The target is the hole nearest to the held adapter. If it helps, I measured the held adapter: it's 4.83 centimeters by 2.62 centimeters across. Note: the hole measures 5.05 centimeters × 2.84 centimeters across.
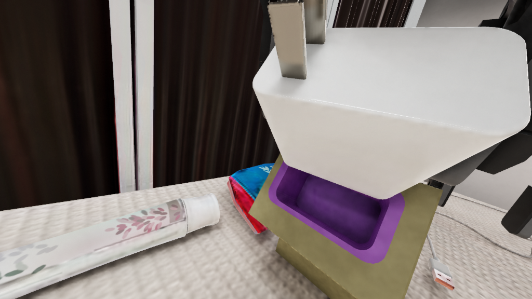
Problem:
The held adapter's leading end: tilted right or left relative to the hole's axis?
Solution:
left
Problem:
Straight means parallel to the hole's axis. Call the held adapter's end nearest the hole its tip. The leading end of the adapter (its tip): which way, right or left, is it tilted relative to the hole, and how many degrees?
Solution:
Left, 12°
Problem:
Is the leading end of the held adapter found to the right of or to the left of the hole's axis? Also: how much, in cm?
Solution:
1.5 cm right
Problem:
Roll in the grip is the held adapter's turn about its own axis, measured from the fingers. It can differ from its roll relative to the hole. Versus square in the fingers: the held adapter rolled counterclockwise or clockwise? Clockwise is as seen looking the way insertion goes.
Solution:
counterclockwise
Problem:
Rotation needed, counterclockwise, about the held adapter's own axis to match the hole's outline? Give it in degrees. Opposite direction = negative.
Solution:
-6
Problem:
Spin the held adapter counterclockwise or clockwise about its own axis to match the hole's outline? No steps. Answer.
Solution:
clockwise
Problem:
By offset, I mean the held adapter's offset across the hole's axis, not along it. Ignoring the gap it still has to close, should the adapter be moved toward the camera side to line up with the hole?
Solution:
Yes
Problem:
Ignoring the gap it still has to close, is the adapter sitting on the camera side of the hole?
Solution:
No
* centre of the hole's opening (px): [324, 195]
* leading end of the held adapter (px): [336, 156]
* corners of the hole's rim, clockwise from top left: [294, 154], [393, 193], [368, 256], [272, 196]
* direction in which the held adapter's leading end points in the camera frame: [0.26, 0.45, 0.86]
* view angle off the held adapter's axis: 25°
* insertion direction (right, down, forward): [0.46, 0.39, 0.80]
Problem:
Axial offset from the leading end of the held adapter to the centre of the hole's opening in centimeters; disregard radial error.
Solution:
Hard to tell when looking along the axis: about 0.4 to 1.5 cm. A look from the side would help.
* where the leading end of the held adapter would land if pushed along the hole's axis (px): [339, 163]
